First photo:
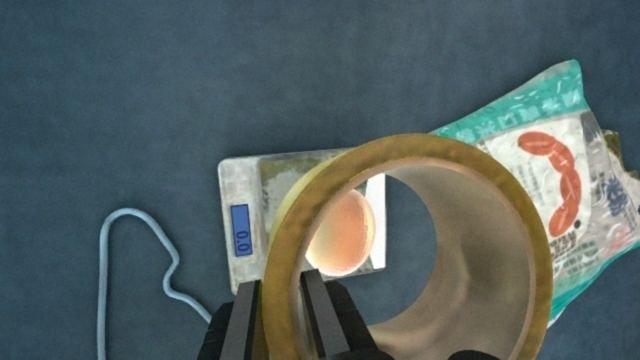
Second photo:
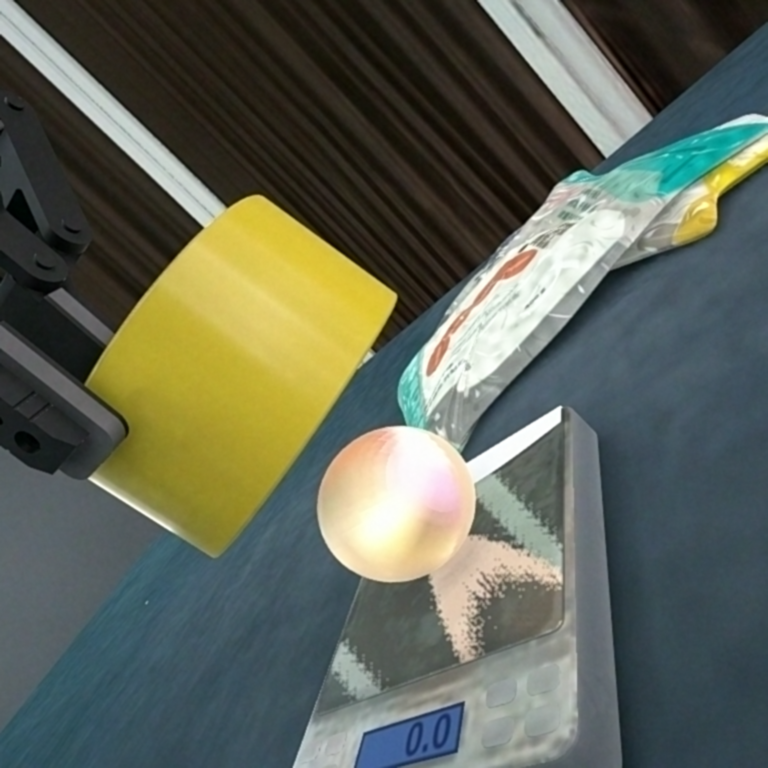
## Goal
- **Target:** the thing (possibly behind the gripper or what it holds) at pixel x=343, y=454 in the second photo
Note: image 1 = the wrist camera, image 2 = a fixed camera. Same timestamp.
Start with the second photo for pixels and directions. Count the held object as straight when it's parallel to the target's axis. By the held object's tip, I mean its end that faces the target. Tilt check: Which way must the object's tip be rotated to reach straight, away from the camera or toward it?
The tip must be rotated 5° away from the camera.
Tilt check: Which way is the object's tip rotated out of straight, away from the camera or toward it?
The tip is rotated 5° toward the camera.
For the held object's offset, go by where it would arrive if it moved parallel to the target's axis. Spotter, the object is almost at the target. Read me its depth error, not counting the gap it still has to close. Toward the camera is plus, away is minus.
-7 mm
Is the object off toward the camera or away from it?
away
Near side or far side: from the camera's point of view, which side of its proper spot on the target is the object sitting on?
Far side
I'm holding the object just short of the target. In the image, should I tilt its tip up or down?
Down
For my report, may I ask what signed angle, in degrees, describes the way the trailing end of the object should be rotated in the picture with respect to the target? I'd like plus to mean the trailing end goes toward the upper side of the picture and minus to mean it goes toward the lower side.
+8°
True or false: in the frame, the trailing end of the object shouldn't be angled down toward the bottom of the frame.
True
